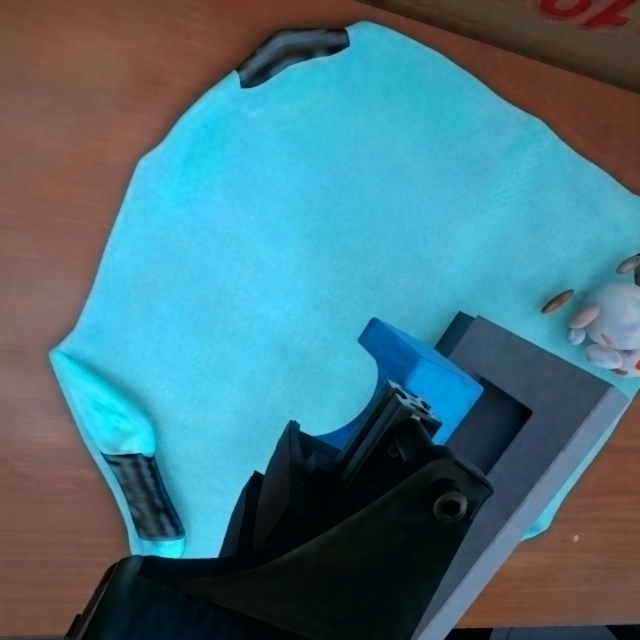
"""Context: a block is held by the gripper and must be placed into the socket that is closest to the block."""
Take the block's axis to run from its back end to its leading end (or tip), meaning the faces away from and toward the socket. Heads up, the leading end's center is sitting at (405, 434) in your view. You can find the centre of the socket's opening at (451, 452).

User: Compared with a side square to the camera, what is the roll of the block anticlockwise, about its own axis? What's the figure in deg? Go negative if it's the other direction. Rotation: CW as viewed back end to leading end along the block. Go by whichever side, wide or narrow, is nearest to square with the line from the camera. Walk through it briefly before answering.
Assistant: Across its leading end, its midline runs from (358, 499) to (455, 365)
Square to the camera, that would run from (379, 522) to (429, 354)
So it's rolled about 24° clockwise
=> -24
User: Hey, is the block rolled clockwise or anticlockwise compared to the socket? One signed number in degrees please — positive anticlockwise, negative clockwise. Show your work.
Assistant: Across its leading end, its midline runs from (358, 499) to (455, 365)
Matched to the socket, that would run from (360, 501) to (453, 363)
So it's rolled about 2° clockwise
=> -2
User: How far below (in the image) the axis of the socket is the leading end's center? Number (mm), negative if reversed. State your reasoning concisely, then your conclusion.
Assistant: Leading end at (405, 434), socket at (451, 452)
Gap along the axis ≈ 28.5 mm
Pushed straight in, it lands at (451, 450)
Its miss has a component of 1.9 px toward the top of the picture
Scale that way ≈ 2.67 px/mm
Offset = 1.9 / 2.67 = 0.7 mm
=> -0.7
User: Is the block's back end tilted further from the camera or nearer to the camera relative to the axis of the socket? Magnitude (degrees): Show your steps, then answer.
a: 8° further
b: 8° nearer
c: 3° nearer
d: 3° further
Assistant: If it were straight, the block would be seen about 39° from end-on
It's seen about 42° from end-on
Its back end leans 42 - 39 = 3° further from the camera, so its leading end points nearer to the camera
=> d
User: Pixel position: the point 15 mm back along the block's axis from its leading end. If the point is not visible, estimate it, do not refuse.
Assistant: (375, 423)
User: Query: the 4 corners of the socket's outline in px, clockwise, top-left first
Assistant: (468, 367), (534, 411), (432, 548), (385, 486)
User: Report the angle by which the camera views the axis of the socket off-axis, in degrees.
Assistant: 33
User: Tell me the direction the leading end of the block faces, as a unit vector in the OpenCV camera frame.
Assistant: [0.77, 0.38, 0.52]
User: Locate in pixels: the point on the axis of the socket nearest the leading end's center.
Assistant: (405, 437)
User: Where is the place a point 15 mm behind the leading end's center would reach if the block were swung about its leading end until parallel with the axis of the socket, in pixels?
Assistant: (376, 424)
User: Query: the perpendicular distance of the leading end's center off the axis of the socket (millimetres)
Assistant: 0.7
